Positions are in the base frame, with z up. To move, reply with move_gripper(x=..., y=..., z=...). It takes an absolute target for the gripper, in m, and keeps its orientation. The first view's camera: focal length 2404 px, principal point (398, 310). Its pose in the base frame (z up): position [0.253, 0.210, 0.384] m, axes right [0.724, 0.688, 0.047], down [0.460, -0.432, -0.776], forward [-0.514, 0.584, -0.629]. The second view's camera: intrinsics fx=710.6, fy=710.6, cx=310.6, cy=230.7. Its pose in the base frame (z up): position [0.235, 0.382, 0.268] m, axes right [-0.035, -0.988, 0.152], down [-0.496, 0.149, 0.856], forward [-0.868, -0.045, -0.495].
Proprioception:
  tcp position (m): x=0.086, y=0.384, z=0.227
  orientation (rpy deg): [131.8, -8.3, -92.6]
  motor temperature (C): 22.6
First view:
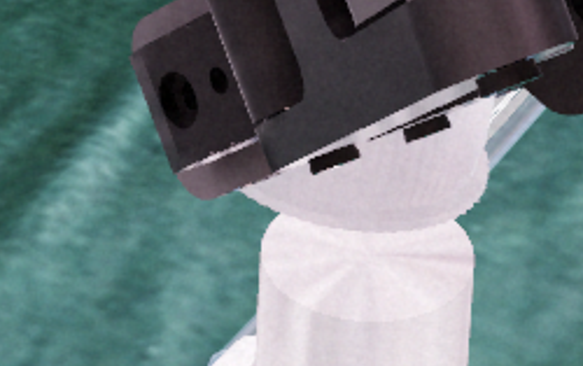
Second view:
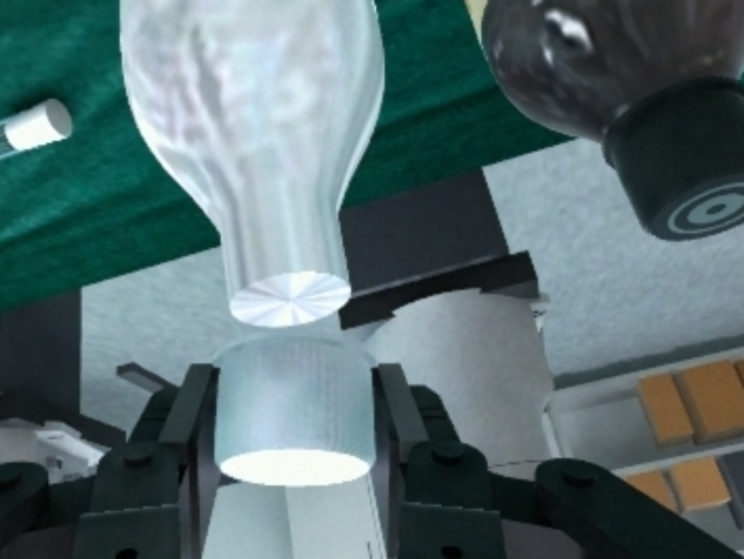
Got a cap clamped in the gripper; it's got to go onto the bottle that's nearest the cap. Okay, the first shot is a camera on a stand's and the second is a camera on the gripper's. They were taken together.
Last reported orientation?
[131.8, -8.3, -92.6]
